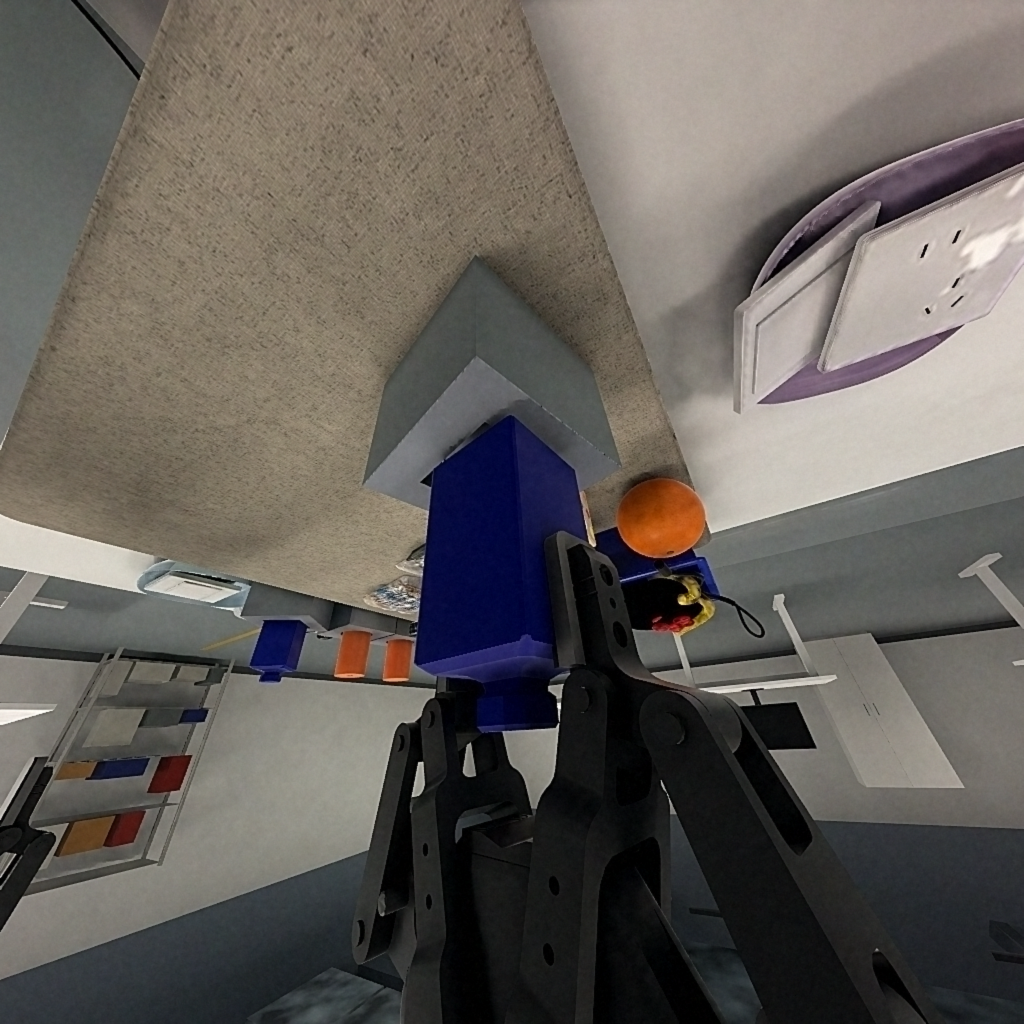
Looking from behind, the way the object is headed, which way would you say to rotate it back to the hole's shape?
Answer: Counterclockwise.
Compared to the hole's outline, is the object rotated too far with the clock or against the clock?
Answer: with
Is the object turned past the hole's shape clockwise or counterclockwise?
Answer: clockwise
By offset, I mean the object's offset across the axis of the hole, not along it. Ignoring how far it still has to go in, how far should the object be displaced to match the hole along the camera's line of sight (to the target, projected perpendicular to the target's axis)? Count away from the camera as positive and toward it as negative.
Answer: +13.6 mm
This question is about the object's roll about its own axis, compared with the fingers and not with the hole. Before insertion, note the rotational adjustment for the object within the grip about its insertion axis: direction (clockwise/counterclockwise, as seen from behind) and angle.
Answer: Counterclockwise, 6°
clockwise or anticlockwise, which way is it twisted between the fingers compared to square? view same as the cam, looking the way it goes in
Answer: clockwise
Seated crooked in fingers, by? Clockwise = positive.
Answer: +6°
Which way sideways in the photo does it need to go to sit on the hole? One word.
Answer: left
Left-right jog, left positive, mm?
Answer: 6.1 mm
